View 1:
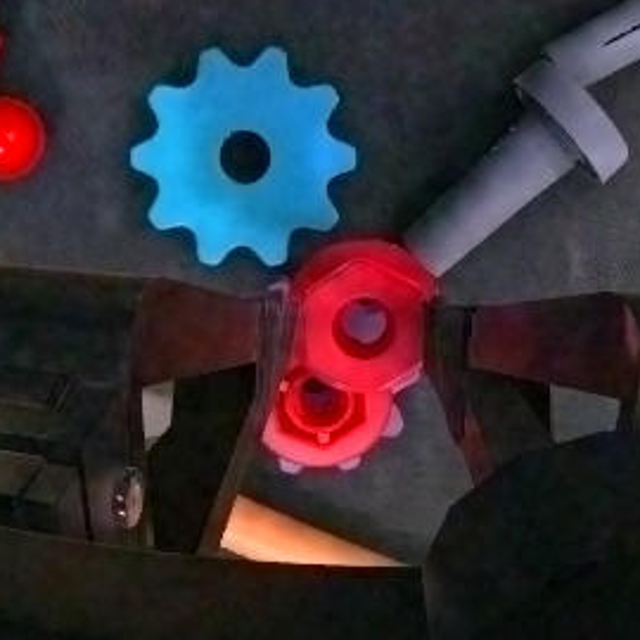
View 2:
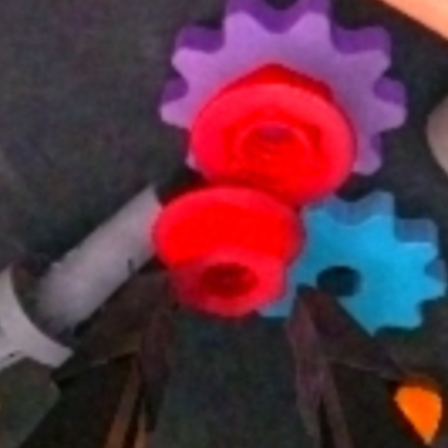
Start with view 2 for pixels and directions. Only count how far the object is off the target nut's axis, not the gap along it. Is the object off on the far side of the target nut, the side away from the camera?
Yes
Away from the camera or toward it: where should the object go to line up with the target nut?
Toward it
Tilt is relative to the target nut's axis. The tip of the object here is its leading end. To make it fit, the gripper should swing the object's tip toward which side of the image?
Right
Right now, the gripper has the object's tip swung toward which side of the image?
Left
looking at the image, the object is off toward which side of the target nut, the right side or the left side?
the left side
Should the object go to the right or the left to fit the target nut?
It should go to the right.
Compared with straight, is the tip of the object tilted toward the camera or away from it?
The tip is tilted 3° toward the camera.
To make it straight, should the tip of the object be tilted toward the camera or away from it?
The tip should be tilted 3° away from the camera.
